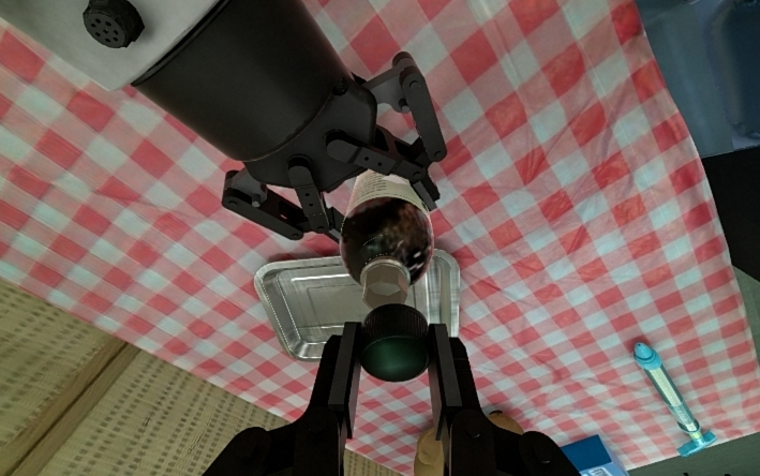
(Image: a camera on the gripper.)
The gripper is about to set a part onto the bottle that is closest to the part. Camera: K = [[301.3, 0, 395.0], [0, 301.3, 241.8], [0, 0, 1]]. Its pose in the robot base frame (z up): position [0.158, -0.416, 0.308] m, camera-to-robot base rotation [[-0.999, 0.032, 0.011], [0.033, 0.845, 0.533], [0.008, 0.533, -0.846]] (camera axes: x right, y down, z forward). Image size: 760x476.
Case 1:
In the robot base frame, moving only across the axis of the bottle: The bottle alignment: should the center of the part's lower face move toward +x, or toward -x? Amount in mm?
6 mm +x

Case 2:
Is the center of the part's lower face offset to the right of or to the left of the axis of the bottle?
right
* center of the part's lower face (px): (395, 328)

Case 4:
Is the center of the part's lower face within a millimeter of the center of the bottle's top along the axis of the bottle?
no
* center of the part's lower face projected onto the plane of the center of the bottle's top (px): (394, 289)
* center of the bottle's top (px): (384, 297)

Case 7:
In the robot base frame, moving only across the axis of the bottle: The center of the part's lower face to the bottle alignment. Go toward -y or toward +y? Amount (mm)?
6 mm +y
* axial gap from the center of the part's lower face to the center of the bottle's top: 26 mm

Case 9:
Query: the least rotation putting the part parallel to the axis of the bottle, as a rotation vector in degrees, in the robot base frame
[-3, -1, 0]

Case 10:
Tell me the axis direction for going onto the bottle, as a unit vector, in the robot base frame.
[0.00, 0.00, -1.00]

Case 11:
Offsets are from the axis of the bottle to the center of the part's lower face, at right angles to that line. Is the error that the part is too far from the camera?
No
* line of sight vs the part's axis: 45.2°
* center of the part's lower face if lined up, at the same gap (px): (383, 337)

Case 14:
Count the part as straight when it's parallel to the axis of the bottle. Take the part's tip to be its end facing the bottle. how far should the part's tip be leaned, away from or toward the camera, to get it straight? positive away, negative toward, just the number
-3.0°

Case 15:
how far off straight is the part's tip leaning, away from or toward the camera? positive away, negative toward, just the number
+3.0°

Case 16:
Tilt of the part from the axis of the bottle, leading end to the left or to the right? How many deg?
0.7° right
